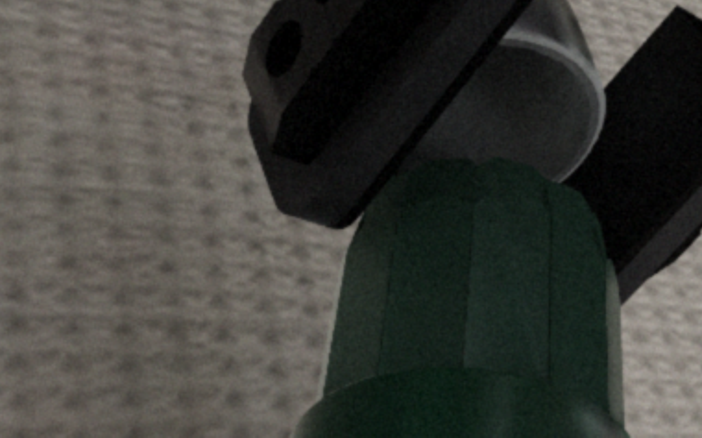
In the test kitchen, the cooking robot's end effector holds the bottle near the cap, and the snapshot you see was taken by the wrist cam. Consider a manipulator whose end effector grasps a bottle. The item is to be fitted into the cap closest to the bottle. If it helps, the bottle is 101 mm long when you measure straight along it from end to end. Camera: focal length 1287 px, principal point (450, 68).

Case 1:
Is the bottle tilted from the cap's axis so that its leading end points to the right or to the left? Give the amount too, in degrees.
14° right
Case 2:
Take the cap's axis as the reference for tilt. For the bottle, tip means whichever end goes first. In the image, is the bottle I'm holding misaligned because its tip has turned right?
Yes
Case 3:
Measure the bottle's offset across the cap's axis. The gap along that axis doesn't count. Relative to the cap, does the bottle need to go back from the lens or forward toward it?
Forward toward the lens, 3.3 mm.
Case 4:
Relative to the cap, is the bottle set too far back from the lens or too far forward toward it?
Too far back from the lens, 3.3 mm.
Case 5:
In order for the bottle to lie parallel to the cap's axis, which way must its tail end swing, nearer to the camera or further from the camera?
further
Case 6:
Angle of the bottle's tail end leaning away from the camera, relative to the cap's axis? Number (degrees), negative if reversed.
-9
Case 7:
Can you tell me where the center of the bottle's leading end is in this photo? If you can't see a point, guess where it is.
(480, 238)
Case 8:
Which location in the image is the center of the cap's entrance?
(458, 139)
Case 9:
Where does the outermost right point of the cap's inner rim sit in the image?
(591, 104)
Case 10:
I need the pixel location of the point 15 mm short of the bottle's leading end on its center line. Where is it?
(473, 340)
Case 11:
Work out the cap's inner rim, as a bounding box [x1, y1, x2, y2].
[323, 44, 590, 221]
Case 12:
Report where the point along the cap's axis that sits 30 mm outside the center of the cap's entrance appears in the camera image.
(513, 345)
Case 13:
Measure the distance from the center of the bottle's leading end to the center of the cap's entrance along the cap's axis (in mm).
13.1
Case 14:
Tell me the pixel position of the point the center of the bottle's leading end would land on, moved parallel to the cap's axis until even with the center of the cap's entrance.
(458, 155)
